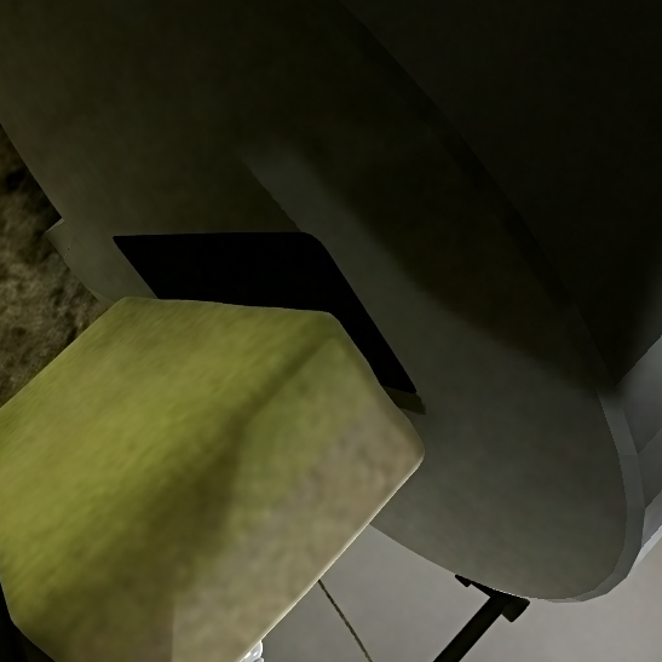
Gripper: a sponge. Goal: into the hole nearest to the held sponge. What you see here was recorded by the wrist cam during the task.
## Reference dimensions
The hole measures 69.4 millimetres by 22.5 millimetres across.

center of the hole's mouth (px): (227, 296)
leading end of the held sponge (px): (245, 350)
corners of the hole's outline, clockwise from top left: (108, 235), (315, 230), (421, 396), (182, 329)
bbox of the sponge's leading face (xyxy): [127, 289, 437, 448]
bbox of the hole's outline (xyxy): [108, 230, 421, 396]
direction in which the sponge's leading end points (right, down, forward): [0.70, -0.69, 0.20]
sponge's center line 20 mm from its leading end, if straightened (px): (146, 444)
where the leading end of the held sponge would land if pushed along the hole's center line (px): (260, 336)
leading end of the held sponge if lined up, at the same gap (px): (212, 310)
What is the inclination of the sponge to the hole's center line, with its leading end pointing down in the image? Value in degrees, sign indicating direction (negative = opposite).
-1
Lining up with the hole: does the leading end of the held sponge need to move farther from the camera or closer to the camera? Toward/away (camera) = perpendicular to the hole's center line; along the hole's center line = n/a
closer
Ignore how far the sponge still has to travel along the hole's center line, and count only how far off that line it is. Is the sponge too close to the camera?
No.
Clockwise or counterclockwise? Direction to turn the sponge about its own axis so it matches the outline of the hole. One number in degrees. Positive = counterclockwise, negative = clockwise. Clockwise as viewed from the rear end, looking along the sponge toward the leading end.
-1
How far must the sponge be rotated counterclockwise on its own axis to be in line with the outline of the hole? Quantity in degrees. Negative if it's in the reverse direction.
-1
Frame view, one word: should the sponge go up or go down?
up
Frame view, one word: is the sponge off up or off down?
down
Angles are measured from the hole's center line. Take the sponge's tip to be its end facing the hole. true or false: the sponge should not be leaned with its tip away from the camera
true
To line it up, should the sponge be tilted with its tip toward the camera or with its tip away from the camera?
Tilt it 2° with its tip toward the camera.
